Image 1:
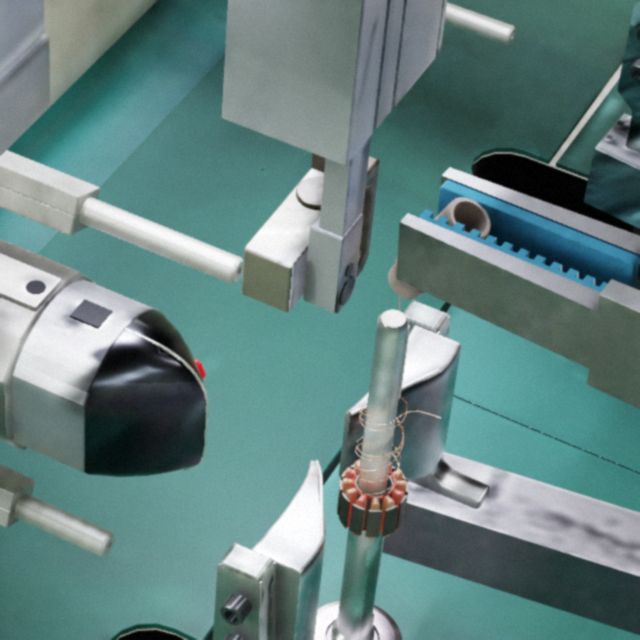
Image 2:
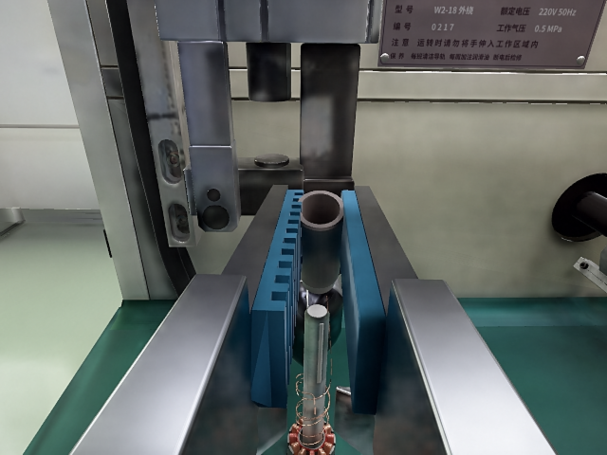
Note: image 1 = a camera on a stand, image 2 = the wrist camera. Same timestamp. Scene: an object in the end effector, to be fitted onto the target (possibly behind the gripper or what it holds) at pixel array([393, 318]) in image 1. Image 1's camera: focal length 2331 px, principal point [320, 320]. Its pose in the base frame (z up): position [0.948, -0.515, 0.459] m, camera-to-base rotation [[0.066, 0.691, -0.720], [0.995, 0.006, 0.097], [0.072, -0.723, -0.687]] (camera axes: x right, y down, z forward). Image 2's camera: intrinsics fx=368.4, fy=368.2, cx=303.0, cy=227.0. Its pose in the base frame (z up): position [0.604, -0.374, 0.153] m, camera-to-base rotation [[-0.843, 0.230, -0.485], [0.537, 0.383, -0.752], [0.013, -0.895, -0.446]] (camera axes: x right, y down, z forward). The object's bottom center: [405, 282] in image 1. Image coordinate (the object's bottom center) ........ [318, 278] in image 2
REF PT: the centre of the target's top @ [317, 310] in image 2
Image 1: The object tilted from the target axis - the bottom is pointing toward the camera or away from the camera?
Away
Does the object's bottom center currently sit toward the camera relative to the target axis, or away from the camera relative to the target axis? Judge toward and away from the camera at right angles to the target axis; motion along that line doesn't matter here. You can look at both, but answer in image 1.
Toward
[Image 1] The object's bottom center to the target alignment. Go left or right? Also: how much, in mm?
1.6 mm left
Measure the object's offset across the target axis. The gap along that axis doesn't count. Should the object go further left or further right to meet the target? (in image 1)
left
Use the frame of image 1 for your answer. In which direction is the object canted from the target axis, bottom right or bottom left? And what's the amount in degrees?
24 degrees left
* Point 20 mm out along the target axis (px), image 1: [401, 255]
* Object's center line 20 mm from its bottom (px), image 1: [447, 240]
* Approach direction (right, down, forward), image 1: [-0.07, 0.72, 0.69]
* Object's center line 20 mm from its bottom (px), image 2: [319, 237]
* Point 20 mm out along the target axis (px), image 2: [319, 252]
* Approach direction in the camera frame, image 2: [-0.01, 0.89, 0.45]
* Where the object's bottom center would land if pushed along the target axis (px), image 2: [317, 314]
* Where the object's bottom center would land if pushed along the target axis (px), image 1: [400, 321]
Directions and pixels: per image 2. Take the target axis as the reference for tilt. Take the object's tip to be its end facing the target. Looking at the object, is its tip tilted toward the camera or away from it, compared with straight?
away
